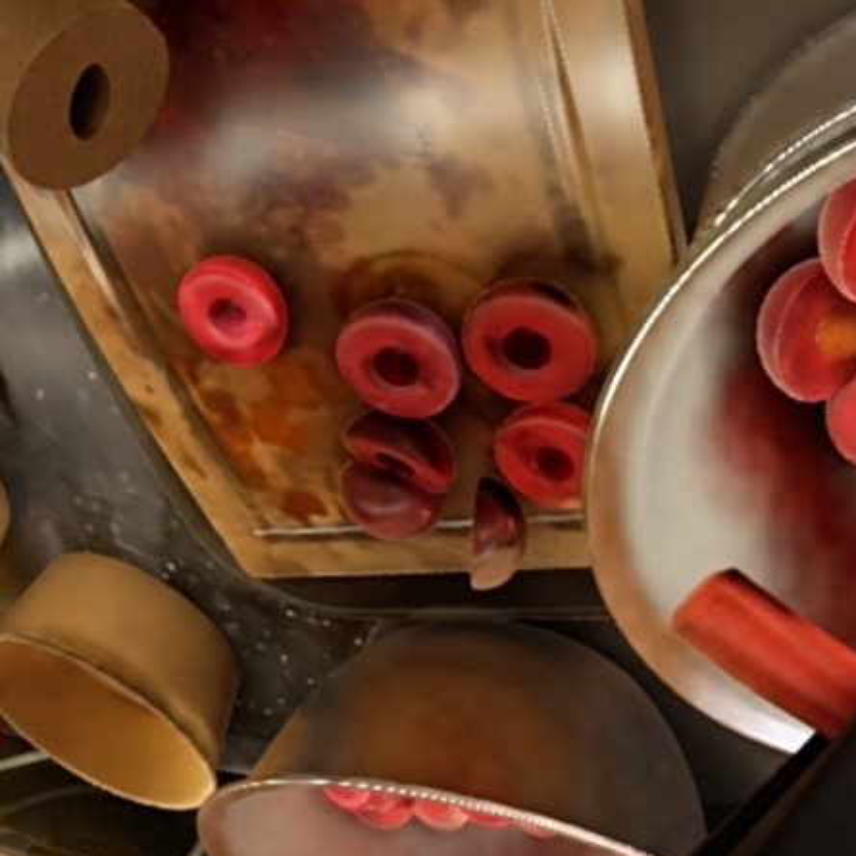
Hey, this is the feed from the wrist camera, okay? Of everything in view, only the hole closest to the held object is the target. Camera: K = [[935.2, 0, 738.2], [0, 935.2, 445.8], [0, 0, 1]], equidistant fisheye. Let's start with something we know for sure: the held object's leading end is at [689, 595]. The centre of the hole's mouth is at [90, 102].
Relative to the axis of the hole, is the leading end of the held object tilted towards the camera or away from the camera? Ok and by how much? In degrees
towards, 10 degrees

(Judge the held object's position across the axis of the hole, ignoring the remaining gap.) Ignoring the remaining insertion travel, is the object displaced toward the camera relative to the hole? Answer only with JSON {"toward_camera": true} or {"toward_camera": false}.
{"toward_camera": true}

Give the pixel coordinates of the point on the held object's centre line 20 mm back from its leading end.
[805, 673]

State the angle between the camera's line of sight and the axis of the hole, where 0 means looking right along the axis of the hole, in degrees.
42 degrees

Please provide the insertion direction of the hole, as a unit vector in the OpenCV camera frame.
[-0.80, -0.59, 0.06]

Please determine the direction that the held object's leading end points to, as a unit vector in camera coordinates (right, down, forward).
[-0.81, -0.58, -0.11]

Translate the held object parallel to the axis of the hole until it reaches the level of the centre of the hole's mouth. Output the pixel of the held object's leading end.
[71, 89]

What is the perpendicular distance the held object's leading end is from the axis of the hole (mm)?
6.6 mm
